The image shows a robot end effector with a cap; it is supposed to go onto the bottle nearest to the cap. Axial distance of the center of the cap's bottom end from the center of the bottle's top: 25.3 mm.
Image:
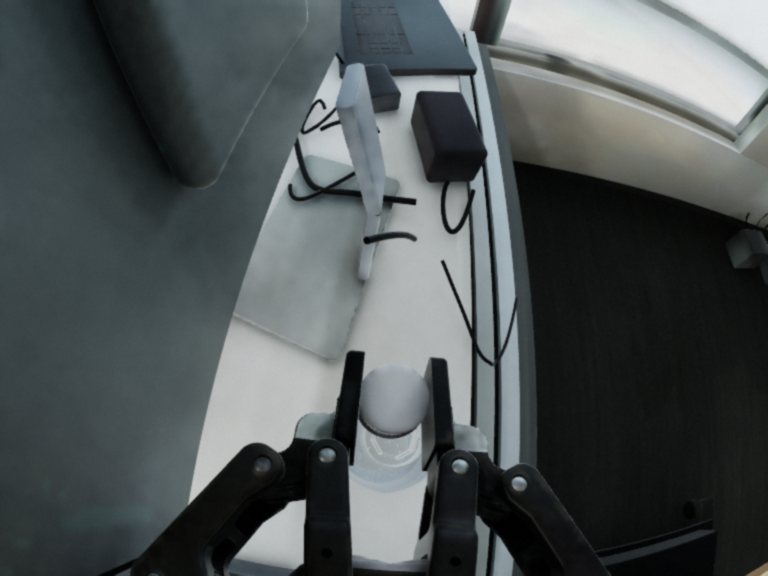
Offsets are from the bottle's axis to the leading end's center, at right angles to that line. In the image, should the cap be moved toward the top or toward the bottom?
Bottom
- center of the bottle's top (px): (395, 436)
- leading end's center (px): (390, 404)
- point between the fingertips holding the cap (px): (394, 368)
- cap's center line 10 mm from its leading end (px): (392, 400)
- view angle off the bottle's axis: 6 degrees
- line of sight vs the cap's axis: 9 degrees
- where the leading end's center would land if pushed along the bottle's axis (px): (385, 410)
